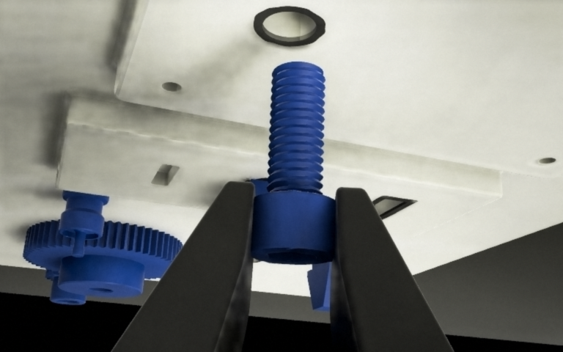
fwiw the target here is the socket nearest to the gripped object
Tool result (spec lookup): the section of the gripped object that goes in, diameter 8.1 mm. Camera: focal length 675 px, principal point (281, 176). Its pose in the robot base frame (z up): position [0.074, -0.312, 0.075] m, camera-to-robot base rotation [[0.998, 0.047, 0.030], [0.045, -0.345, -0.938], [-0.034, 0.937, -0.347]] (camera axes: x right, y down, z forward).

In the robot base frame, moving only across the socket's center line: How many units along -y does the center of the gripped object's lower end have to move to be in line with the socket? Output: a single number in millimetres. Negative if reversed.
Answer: 3.8
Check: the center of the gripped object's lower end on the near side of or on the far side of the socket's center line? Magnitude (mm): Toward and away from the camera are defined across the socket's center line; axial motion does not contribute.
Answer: near side, 3.7 mm
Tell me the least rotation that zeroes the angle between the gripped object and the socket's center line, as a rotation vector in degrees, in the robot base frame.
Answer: [-3, 0, 0]
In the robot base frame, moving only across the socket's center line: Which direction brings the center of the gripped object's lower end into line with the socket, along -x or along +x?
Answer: -x
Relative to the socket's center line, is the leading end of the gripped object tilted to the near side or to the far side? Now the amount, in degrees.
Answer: near side, 3.2°
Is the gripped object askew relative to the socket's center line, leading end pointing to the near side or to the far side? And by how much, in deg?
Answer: near side, 3.2°
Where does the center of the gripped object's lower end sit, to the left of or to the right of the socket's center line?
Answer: right
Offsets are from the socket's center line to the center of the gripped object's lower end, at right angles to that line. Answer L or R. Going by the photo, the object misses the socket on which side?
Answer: R
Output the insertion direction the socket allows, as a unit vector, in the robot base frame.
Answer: [0.00, 0.00, -1.00]
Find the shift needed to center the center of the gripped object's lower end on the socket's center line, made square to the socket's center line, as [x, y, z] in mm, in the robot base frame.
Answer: [-1.5, -3.8, 0.0]
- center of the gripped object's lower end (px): (298, 73)
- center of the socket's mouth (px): (289, 27)
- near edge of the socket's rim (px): (289, 11)
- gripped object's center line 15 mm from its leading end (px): (295, 167)
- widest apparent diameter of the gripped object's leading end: 53 px
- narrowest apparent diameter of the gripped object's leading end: 23 px
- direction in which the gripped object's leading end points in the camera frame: [0.04, -0.96, 0.29]
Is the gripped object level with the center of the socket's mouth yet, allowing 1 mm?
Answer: no
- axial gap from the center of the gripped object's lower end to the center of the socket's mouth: 10.6 mm
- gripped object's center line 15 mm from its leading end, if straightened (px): (296, 165)
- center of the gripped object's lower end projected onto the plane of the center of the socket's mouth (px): (300, 14)
